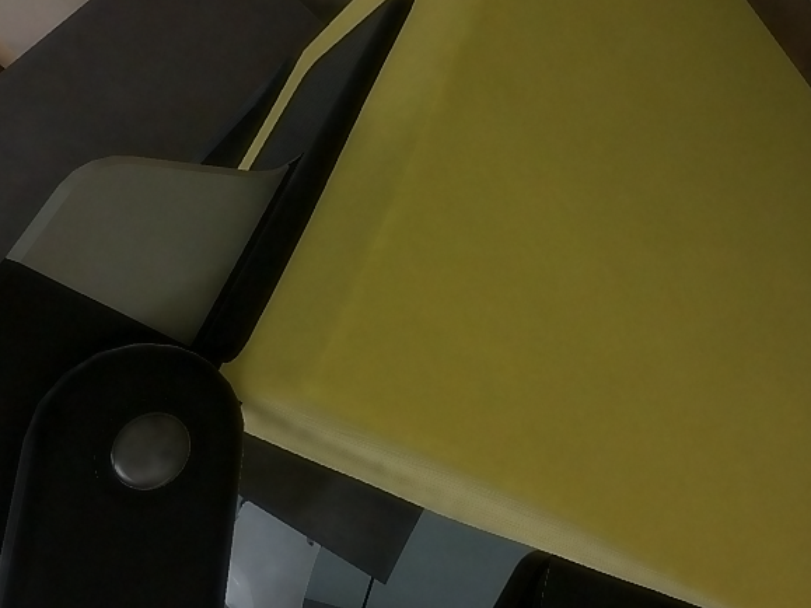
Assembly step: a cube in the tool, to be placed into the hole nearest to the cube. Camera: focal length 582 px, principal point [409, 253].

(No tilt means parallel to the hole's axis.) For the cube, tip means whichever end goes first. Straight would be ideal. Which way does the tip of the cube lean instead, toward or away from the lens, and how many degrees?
Toward the lens, 5°
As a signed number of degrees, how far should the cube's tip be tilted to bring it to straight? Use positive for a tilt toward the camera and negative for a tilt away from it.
-5°
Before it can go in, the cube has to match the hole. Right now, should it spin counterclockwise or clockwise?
clockwise
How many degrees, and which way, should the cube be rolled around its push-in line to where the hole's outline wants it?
9° clockwise.
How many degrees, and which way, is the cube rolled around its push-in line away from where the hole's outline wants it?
9° counterclockwise.
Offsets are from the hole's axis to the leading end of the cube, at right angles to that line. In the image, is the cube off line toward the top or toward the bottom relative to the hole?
Toward the bottom
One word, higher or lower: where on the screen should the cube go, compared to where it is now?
higher
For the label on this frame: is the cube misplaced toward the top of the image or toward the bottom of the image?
Bottom
